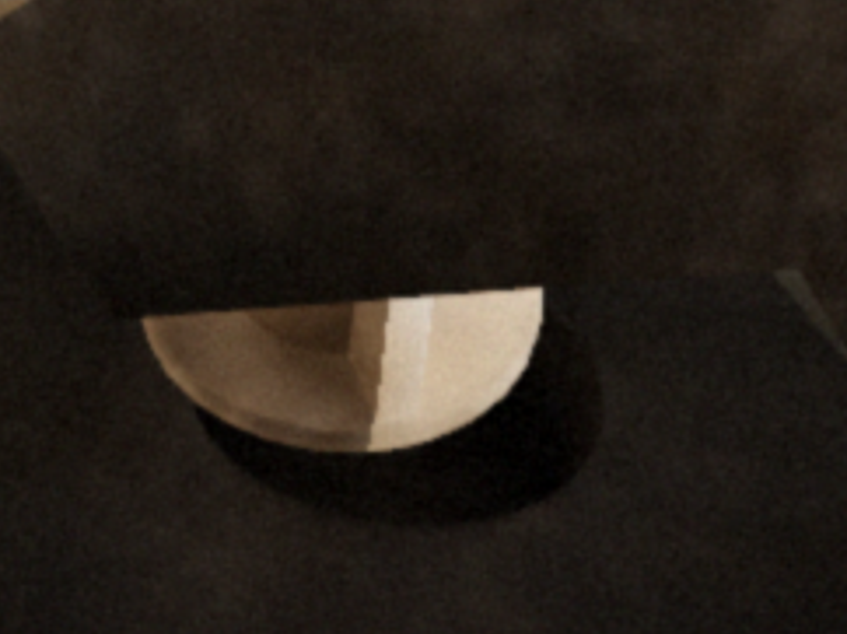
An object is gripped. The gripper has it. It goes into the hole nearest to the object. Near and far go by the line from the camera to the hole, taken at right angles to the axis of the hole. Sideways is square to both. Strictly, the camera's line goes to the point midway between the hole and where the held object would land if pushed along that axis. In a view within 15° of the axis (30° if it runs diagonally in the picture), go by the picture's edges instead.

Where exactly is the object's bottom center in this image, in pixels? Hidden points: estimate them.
(331, 300)

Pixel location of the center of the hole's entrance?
(388, 379)

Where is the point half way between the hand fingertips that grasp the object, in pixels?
(229, 45)

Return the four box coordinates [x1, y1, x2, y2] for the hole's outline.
[188, 255, 604, 526]

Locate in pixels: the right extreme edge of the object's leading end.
(537, 323)

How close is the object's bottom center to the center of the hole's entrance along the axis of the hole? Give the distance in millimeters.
4 mm

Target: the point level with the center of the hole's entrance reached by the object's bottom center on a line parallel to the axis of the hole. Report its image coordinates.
(326, 347)

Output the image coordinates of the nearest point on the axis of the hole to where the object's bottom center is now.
(394, 331)

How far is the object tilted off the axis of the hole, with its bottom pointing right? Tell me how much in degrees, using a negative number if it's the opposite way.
-0.8

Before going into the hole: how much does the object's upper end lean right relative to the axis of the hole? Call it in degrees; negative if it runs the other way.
0.8

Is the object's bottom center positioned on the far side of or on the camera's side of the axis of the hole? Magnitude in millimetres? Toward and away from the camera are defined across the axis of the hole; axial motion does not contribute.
Far side, 2 mm

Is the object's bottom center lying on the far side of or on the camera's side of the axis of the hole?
Far side

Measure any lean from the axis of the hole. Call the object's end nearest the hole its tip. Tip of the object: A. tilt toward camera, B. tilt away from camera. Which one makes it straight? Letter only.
A

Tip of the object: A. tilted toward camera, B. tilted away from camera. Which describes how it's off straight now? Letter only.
B
